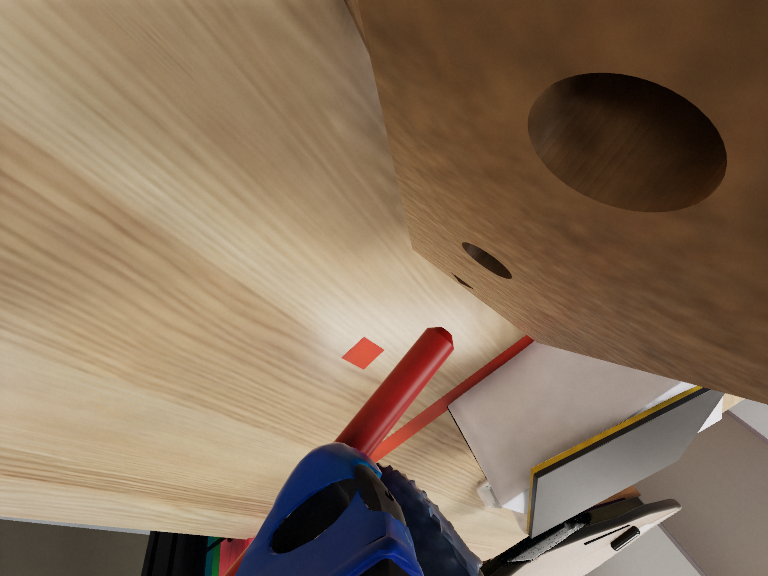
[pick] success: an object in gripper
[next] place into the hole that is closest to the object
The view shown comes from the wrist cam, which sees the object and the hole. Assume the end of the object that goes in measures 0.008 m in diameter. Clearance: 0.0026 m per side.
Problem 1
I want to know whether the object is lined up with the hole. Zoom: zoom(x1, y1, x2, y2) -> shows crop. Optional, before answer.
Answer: zoom(320, 170, 560, 410)
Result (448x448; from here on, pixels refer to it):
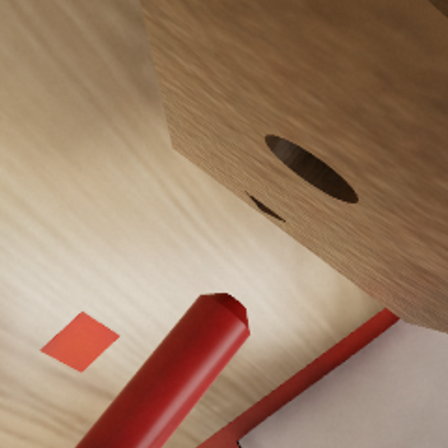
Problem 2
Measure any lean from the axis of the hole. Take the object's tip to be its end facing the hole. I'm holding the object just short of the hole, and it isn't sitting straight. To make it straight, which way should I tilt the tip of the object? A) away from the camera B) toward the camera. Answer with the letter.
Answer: B
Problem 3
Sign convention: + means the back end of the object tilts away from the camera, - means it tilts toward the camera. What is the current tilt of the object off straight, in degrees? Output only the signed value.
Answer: -14
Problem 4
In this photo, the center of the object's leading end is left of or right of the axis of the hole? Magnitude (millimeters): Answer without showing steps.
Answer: right, 2.7 mm
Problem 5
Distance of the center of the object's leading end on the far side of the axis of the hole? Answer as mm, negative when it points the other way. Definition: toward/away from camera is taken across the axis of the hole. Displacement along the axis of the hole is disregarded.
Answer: +6.0
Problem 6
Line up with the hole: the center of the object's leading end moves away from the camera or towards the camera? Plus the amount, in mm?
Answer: towards, 6.0 mm
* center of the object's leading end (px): (235, 302)
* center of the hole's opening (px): (310, 169)
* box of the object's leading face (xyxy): [214, 284, 256, 319]
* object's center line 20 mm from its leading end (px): (133, 427)
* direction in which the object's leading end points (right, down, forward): [0.65, -0.73, 0.21]
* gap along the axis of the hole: 17.9 mm
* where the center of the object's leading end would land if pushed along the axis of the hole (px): (321, 191)
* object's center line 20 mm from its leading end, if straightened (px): (138, 424)
